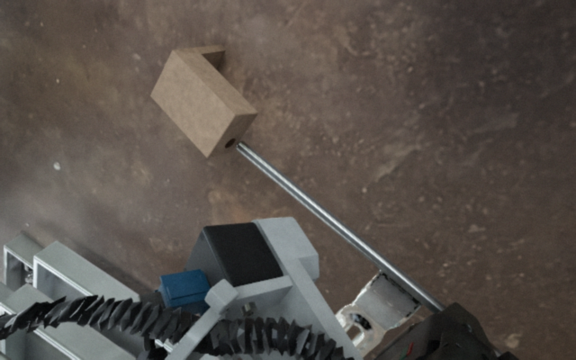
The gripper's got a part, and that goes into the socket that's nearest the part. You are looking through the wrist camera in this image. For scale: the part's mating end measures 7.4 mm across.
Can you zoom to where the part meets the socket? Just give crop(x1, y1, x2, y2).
crop(190, 110, 290, 210)
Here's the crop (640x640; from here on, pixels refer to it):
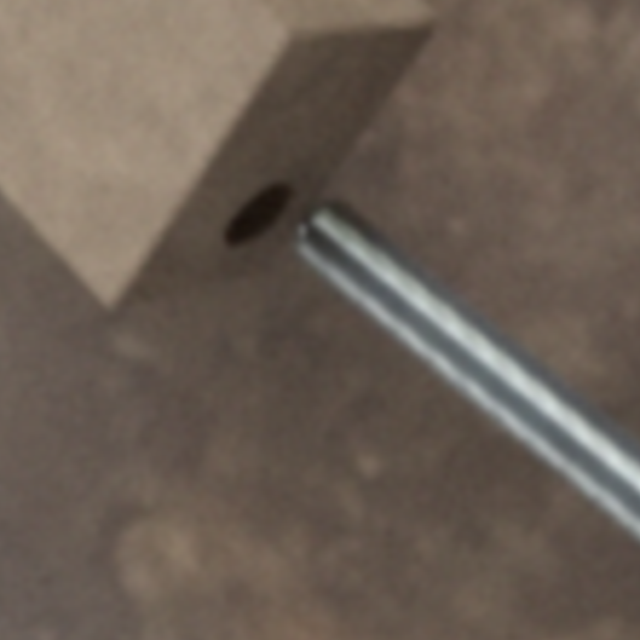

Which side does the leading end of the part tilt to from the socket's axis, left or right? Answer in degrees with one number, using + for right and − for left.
-7

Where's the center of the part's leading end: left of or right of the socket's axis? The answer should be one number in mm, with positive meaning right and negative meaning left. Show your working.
Leading end at (313, 222), socket at (258, 214)
Gap along the axis ≈ 3.1 mm
Pushed straight in, it lands at (293, 201)
Its miss has a component of 33.8 px right
Scale that way ≈ 9.94 px/mm
Offset = 33.8 / 9.94 = 3.4 mm
Final answer: 3.4
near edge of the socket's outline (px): (247, 202)
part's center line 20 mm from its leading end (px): (457, 341)
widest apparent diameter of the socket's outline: 88 px
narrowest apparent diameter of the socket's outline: 33 px
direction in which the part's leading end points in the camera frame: [-0.75, -0.61, 0.24]
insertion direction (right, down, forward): [-0.68, -0.71, 0.18]
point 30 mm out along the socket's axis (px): (458, 427)
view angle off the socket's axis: 69°
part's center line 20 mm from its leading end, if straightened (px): (444, 361)
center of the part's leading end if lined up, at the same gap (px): (278, 235)
